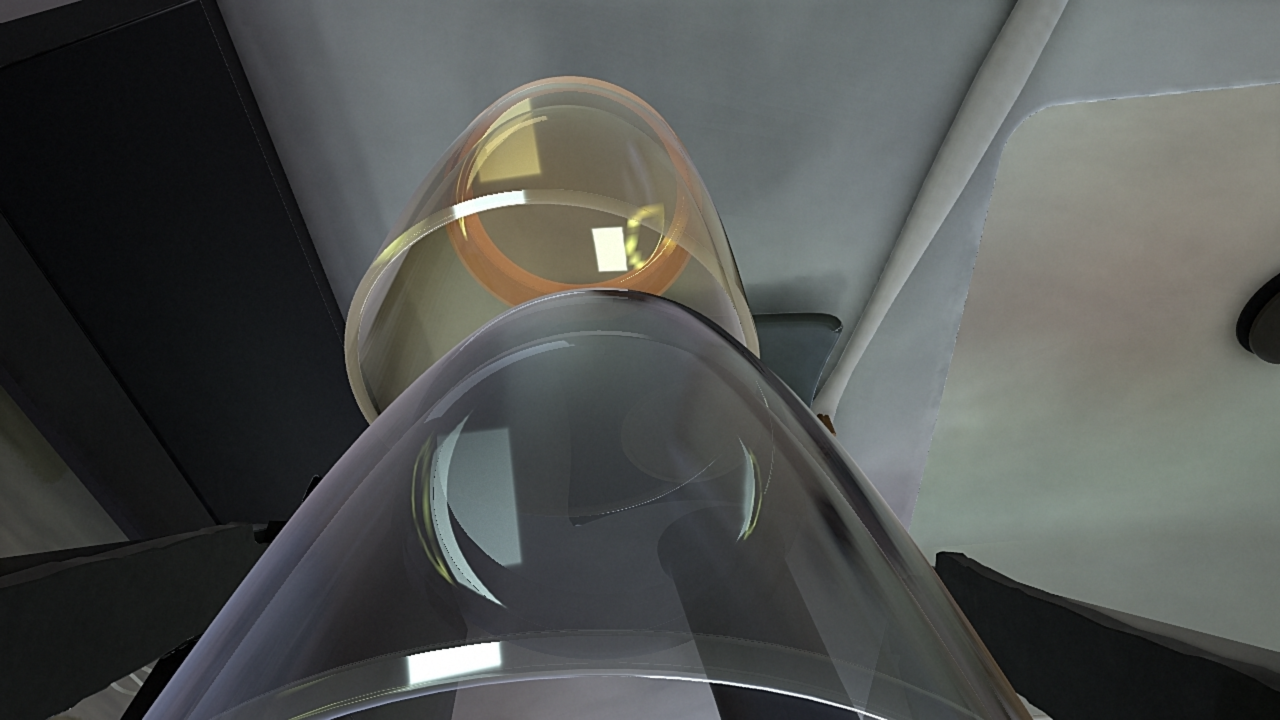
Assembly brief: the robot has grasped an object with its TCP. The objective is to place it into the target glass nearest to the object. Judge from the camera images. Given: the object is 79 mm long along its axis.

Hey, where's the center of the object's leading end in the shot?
[602, 459]
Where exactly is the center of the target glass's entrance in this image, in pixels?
[556, 384]
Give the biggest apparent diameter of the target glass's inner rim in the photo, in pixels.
394
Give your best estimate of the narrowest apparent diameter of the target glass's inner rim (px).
302
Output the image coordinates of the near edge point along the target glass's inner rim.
[561, 203]
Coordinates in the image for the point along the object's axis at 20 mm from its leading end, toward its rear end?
[601, 529]
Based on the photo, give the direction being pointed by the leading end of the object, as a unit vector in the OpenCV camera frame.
[-0.04, -0.36, 0.93]
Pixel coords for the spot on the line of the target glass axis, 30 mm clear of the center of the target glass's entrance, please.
[542, 520]
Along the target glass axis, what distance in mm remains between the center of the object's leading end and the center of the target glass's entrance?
10 mm
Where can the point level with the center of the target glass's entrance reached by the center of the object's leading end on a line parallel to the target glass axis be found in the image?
[603, 421]
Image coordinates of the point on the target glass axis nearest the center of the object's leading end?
[552, 422]
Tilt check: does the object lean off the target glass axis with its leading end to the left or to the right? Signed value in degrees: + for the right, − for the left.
1
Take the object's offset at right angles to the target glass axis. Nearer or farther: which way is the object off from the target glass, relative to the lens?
Farther
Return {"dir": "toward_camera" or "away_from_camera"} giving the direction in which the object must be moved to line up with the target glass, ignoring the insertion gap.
{"dir": "toward_camera"}
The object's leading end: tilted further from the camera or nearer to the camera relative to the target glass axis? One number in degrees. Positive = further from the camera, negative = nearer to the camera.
16
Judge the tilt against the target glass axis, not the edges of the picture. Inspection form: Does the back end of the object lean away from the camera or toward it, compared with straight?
The back end leans 16° toward the camera.
